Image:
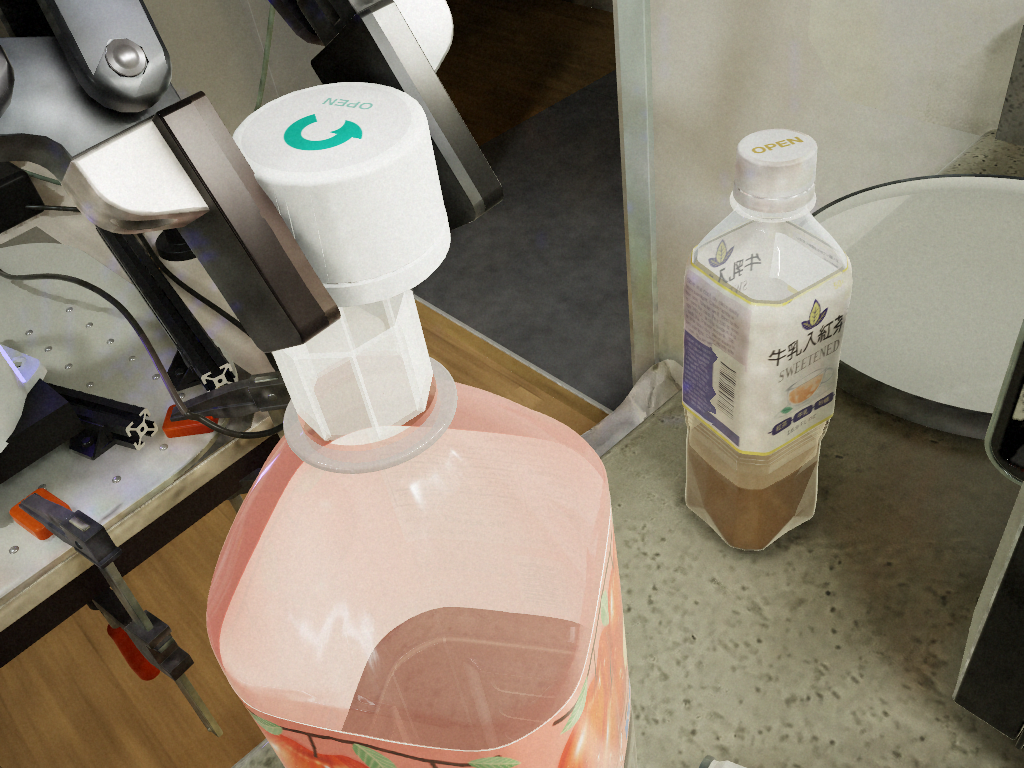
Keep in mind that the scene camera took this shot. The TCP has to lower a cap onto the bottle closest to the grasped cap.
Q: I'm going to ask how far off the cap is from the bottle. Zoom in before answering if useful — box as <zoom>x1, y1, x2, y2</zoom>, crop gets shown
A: <zoom>110, 40, 540, 470</zoom>
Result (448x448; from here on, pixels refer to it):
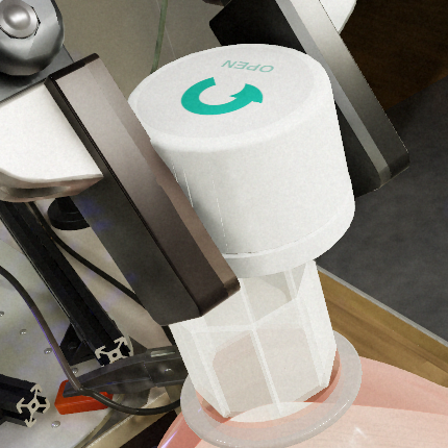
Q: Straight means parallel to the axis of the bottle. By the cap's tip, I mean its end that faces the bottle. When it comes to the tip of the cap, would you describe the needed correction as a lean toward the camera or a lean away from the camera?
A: Toward
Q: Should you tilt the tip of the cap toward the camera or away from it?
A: toward
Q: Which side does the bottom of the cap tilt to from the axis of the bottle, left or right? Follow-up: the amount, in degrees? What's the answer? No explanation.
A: left, 1 deg
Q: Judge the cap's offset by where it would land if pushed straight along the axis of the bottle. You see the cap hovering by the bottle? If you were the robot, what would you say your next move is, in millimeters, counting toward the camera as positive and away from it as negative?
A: +3 mm
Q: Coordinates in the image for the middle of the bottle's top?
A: [238, 283]
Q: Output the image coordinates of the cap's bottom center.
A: [258, 217]
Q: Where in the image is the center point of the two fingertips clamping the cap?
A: [290, 248]
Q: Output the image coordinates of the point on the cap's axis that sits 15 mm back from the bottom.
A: [238, 137]
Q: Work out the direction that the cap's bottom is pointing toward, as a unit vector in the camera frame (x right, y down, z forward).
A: [0.09, 0.70, 0.71]
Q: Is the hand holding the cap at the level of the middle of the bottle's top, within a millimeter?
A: no
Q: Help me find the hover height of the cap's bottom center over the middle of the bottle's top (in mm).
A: 10 mm
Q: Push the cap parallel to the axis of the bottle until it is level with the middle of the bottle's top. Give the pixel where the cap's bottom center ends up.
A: [272, 264]
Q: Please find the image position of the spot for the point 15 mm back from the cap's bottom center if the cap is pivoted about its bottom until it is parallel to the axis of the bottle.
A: [235, 134]
